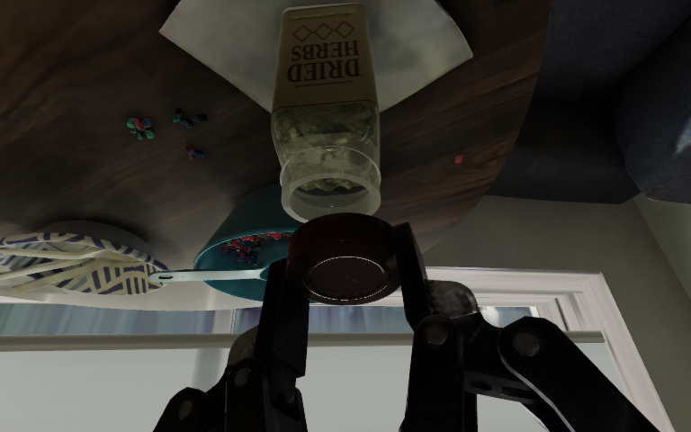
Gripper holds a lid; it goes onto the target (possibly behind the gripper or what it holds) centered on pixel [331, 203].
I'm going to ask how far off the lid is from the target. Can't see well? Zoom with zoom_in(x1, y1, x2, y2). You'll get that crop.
zoom_in(210, 120, 440, 350)
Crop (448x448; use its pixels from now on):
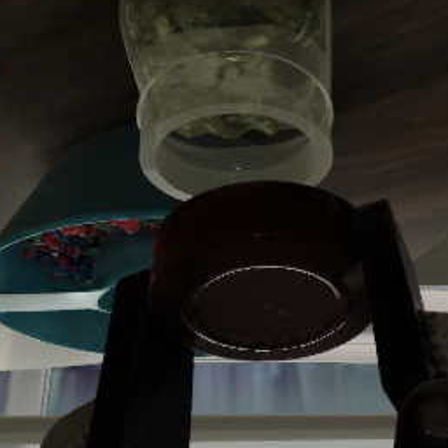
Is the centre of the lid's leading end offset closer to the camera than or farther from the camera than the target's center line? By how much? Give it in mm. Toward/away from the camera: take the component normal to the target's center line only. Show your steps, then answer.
Leading end at [264, 255], target at [236, 162]
Gap along the axis ≈ 14.2 mm
Pushed straight on, it lands at [261, 194]
Its miss has a component of 31.9 px farther from the camera
Scale that way ≈ 2.57 px/mm
Offset = 31.9 / 2.57 = 12.4 mm
Final answer: 12.4 mm farther
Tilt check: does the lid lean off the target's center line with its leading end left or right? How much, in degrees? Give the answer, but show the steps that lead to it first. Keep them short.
Leading end at [264, 255]
10 mm back along its center line: [265, 297]
If it were straight, that would be at [266, 302]
The difference has a component of 0.6 px left
At about 5.21 px/mm, that's 0.6 / 5.21 = 0.1 mm
Its tail end leans asin(0.1 / 10) = 1° that way, so its leading end points right
Final answer: 1 degree right
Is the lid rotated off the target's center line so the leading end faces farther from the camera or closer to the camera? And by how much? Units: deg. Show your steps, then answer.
If it were straight, the lid would be seen about 65° from end-on
It's seen about 53° from end-on
Its tail end leans 65 - 53 = 12° closer to the camera, so its leading end points farther from the camera
Final answer: 12 degrees farther
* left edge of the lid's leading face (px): [152, 257]
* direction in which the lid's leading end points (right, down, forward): [-0.03, -0.74, 0.68]
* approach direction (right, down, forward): [-0.04, -0.86, 0.51]
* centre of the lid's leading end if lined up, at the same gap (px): [237, 227]
